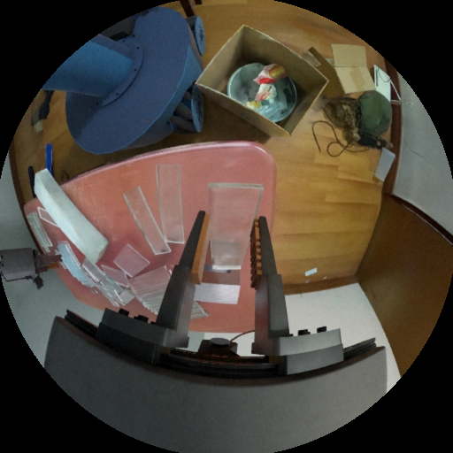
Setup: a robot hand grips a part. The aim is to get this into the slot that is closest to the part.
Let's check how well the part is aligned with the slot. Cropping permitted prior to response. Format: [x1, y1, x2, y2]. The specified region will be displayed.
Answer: [150, 150, 310, 310]
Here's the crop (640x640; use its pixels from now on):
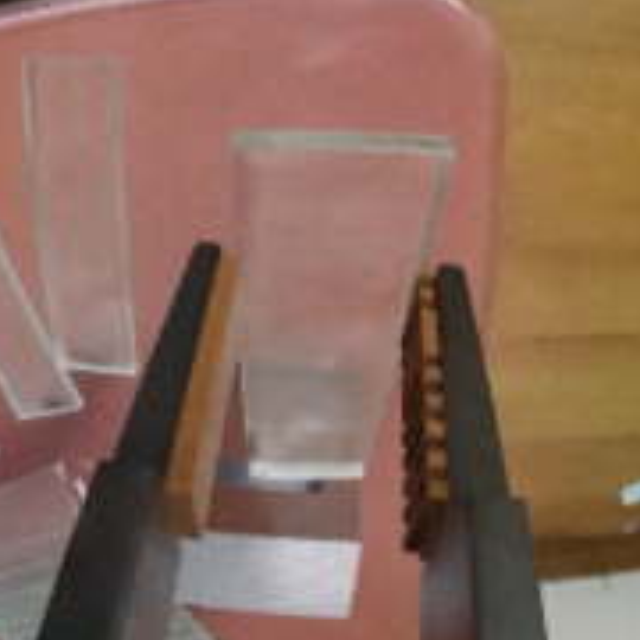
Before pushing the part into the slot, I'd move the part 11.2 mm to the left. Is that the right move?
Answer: No. Tilt the part's back end 21° away from the viewer, pivoting on its leading end. Roll it 5° clockwise, as seen from its back end. Then make that move, and guide it straight in.
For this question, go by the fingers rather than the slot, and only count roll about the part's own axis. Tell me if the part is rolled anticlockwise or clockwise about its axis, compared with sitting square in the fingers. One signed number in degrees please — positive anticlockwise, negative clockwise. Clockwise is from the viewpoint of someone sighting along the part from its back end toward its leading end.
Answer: 6
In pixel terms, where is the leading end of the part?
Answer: [306, 470]
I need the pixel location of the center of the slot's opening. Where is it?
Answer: [258, 474]
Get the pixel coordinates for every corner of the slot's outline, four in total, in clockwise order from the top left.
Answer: [196, 455], [325, 465], [324, 493], [188, 481]
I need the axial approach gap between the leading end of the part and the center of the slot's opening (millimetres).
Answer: 3.2 mm
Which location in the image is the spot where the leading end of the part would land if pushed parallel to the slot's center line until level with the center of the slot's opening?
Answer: [305, 480]
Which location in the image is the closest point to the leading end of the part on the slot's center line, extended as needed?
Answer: [258, 464]
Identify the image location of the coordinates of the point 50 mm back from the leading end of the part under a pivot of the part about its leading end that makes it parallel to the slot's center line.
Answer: [319, 279]
